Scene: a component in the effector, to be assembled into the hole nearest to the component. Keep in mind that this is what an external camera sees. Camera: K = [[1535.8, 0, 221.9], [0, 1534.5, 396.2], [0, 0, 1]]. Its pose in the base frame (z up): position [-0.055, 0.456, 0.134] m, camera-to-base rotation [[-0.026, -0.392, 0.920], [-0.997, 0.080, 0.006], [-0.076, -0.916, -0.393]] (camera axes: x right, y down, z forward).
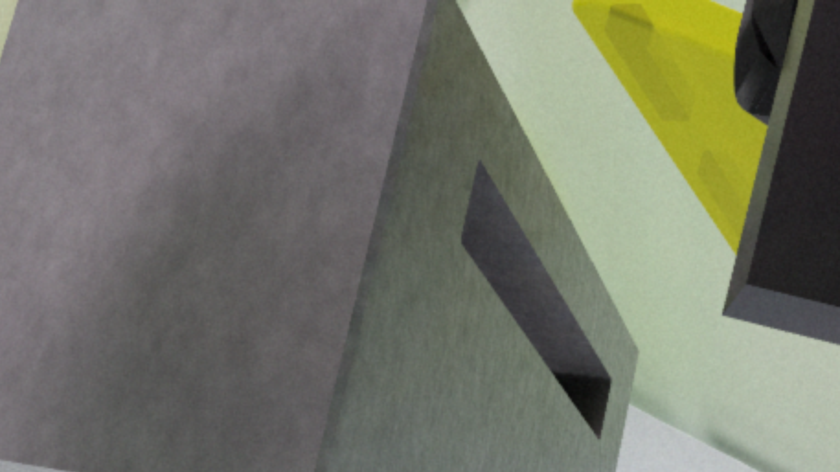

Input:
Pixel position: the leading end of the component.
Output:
(676, 141)

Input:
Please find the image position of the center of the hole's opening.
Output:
(549, 322)

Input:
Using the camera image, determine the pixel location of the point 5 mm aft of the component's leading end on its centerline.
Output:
(717, 142)

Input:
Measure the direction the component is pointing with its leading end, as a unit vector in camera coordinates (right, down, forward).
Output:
[-0.80, -0.12, 0.59]

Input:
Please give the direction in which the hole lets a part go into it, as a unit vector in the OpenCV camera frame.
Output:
[-0.88, -0.12, 0.45]

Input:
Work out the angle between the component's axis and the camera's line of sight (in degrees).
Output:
69

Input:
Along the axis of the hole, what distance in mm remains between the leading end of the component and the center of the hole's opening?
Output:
13.1 mm

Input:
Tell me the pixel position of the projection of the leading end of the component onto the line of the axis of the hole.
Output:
(654, 333)

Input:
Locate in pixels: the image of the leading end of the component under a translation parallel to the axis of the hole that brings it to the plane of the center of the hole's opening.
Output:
(569, 136)

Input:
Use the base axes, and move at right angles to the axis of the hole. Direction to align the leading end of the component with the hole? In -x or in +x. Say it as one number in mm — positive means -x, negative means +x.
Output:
+6.7

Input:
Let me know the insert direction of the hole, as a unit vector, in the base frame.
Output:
[0.49, 0.87, 0.00]

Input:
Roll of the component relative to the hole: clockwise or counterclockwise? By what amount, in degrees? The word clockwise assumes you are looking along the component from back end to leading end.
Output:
1° clockwise

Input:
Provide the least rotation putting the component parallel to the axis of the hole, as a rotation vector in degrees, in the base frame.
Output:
[3, -2, 8]

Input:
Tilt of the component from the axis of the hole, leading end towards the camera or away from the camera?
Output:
Away

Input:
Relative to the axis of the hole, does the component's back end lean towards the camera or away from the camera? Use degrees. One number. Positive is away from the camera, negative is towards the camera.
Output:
-9

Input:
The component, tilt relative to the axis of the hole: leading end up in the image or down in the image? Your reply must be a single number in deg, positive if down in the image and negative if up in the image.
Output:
+1
